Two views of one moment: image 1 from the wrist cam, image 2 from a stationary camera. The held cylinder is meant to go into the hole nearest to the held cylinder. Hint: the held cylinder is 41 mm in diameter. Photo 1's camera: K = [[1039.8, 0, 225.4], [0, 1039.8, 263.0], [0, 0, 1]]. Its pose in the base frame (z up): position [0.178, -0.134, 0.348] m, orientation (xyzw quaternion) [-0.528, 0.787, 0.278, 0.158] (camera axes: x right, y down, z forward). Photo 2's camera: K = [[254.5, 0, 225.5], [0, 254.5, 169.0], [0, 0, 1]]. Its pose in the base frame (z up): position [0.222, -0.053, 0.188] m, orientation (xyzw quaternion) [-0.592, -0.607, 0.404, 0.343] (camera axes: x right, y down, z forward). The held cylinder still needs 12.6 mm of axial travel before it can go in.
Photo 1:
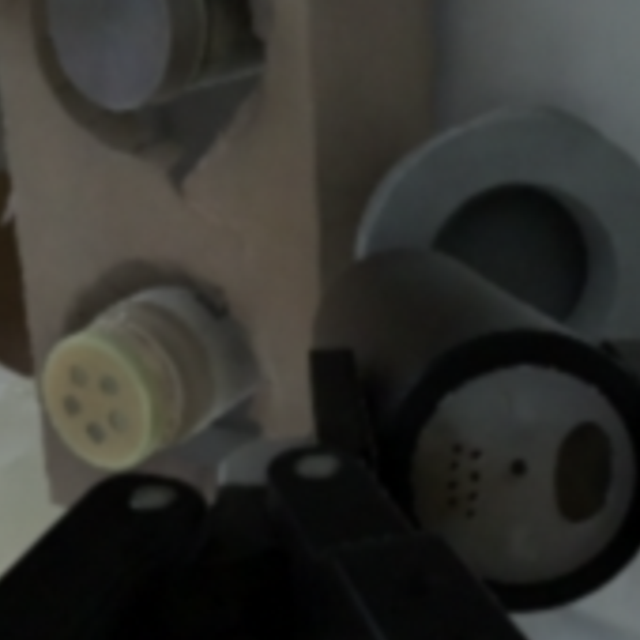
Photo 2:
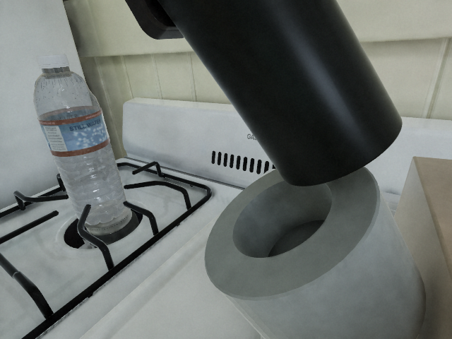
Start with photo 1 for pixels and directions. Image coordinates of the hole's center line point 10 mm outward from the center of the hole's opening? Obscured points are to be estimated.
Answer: (529, 281)

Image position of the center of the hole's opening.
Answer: (521, 276)

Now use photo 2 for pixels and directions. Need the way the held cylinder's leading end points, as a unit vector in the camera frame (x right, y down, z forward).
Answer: [0.60, 0.76, 0.27]

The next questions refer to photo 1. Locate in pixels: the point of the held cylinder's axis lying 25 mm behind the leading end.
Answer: (426, 366)

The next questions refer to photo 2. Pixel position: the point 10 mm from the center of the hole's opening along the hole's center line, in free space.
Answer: (265, 193)

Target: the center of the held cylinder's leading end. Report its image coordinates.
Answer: (335, 148)

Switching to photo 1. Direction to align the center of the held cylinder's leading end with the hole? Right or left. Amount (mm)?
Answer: 26.1 mm right

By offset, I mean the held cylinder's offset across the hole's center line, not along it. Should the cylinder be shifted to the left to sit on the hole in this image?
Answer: No

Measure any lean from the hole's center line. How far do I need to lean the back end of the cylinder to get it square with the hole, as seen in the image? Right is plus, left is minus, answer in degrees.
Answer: -4°

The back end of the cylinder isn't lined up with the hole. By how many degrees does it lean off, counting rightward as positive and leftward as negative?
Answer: +4°

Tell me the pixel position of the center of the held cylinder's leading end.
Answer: (406, 341)

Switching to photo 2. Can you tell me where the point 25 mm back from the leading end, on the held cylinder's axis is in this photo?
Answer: (297, 87)

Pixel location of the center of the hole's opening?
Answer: (278, 212)

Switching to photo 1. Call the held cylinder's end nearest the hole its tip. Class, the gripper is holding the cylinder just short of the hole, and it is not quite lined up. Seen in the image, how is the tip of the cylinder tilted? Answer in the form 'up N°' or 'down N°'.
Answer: up 2°

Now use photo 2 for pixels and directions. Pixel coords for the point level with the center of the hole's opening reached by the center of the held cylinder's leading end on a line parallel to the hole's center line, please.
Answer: (349, 175)

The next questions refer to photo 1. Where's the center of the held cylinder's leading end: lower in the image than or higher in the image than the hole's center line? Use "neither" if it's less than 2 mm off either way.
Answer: Lower

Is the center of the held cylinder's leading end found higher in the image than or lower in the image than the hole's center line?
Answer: Lower

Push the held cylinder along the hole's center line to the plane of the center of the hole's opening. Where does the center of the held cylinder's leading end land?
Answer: (401, 332)
